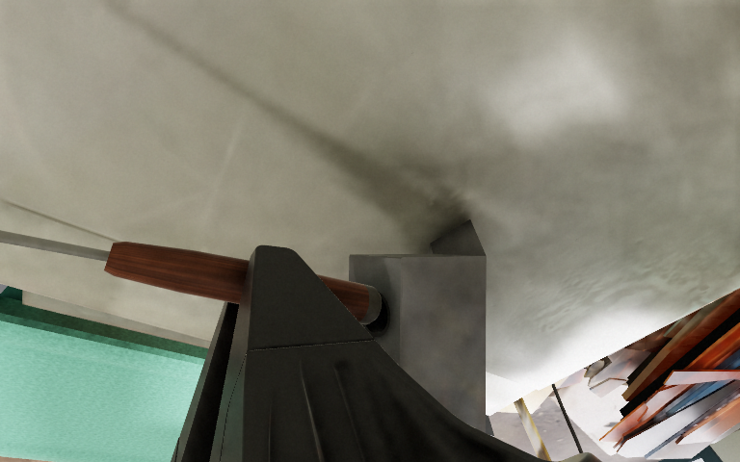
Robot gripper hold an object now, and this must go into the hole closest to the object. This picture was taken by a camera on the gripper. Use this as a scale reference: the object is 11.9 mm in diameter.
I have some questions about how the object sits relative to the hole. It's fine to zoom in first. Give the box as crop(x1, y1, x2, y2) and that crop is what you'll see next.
crop(330, 270, 430, 370)
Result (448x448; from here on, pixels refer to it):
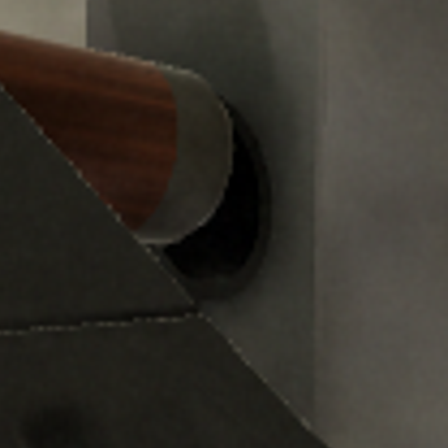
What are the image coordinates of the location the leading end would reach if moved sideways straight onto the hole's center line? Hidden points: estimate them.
(157, 201)
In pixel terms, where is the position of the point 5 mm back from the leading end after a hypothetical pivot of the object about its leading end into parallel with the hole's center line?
(137, 167)
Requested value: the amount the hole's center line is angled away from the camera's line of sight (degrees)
49
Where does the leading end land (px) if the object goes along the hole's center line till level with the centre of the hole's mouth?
(235, 154)
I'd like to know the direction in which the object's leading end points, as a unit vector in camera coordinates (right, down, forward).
[0.78, 0.26, 0.56]
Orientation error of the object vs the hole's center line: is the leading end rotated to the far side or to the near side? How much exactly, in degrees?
1° to the near side
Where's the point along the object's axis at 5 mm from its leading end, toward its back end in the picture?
(135, 149)
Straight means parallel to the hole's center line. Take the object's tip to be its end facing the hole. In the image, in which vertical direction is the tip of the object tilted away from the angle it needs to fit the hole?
Down
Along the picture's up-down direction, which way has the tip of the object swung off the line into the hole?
Downward
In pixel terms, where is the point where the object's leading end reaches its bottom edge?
(188, 243)
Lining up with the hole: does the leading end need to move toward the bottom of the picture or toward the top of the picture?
down
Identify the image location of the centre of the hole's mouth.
(200, 194)
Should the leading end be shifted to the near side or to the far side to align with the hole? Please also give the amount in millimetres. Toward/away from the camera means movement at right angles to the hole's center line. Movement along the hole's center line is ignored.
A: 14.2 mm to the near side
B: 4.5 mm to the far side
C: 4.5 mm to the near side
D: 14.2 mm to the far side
B
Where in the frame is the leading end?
(192, 160)
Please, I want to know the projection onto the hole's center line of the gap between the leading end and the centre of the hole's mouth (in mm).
4.2
